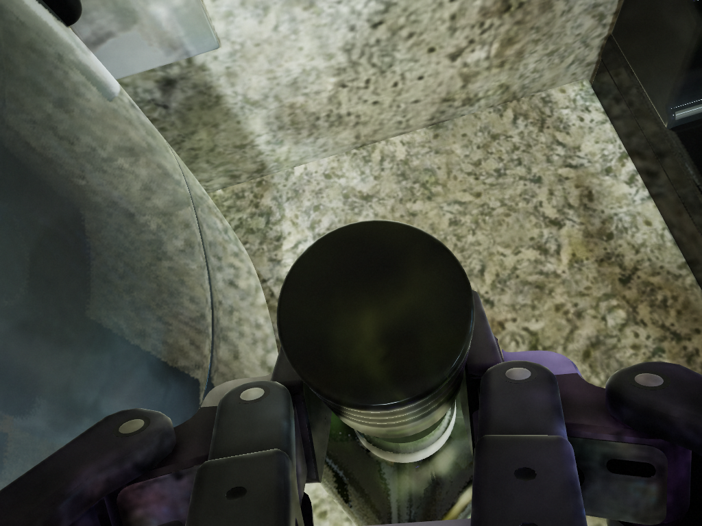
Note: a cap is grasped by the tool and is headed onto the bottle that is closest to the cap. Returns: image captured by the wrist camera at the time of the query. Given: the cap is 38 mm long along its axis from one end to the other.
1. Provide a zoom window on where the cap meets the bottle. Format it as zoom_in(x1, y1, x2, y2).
zoom_in(230, 230, 520, 520)
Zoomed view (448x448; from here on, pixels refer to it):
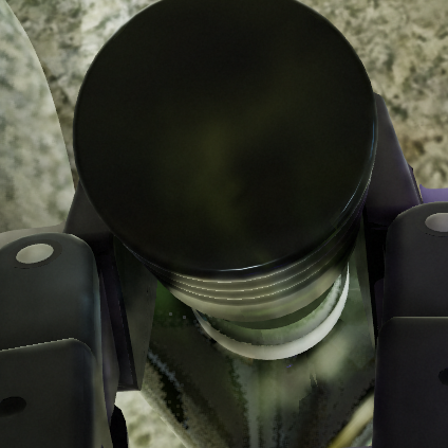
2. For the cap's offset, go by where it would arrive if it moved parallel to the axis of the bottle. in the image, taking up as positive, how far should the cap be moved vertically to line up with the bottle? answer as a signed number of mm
+2.1 mm
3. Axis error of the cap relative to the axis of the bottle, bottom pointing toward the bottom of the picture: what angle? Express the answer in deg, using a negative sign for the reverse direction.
-1.3
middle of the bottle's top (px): (260, 247)
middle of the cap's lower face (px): (246, 204)
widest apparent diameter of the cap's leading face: 228 px
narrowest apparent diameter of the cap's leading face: 224 px
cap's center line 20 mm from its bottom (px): (235, 166)
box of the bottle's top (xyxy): [181, 169, 341, 330]
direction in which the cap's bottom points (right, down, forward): [0.12, 0.36, 0.93]
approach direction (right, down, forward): [0.11, 0.38, 0.92]
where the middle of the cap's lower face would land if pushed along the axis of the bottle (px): (258, 260)
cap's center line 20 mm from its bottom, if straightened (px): (236, 162)
